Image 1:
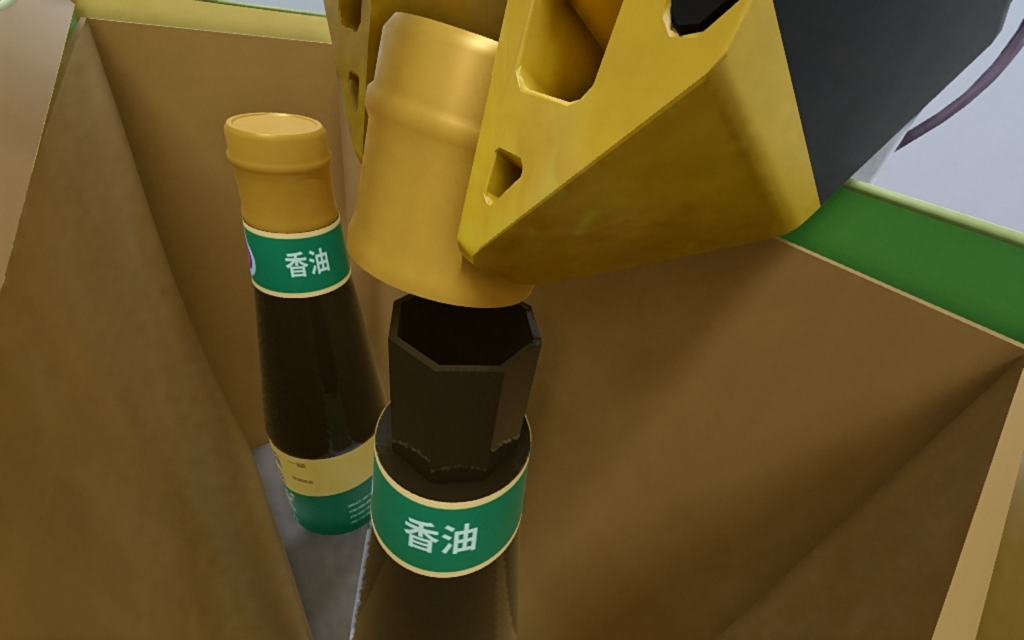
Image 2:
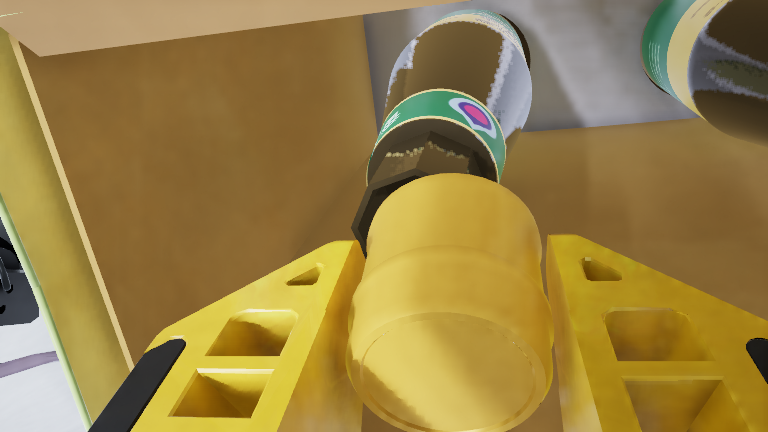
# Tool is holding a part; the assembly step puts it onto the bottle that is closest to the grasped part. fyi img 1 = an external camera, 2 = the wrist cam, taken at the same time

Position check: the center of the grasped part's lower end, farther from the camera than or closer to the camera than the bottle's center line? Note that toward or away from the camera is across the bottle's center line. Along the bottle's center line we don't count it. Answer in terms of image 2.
Closer
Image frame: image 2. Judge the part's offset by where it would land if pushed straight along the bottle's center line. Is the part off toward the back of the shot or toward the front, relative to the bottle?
Toward the front
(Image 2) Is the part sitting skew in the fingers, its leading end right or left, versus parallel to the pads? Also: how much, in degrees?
0 degrees
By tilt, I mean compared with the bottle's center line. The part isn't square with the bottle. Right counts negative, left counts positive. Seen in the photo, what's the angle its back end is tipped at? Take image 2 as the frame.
-5°
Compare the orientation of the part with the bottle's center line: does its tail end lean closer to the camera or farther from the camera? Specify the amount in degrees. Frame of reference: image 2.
Farther, 12 degrees
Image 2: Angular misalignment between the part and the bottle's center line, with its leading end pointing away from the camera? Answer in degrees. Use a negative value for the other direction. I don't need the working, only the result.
-12
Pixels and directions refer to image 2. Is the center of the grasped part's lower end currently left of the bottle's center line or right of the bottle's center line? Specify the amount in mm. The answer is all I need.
Right, 8.2 mm
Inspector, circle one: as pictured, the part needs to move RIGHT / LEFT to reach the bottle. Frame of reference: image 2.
Left
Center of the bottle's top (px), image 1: (466,320)
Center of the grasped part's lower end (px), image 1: (444,261)
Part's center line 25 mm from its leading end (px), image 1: (480,116)
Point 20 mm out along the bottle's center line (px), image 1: (476,217)
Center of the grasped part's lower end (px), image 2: (452,245)
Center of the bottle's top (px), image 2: (414,231)
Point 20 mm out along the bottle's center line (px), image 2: (400,275)
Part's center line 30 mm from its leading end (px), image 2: (447,362)
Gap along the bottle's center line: 7.7 mm
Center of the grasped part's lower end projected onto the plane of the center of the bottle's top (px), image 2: (455,229)
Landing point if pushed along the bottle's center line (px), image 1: (443,296)
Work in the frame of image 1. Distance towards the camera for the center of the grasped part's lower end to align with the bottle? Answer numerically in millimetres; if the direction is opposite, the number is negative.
7.3
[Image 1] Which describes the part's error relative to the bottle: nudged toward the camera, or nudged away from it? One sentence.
It's nudged away from the camera.
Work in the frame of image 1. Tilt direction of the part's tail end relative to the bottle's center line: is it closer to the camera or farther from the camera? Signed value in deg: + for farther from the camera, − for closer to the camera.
8
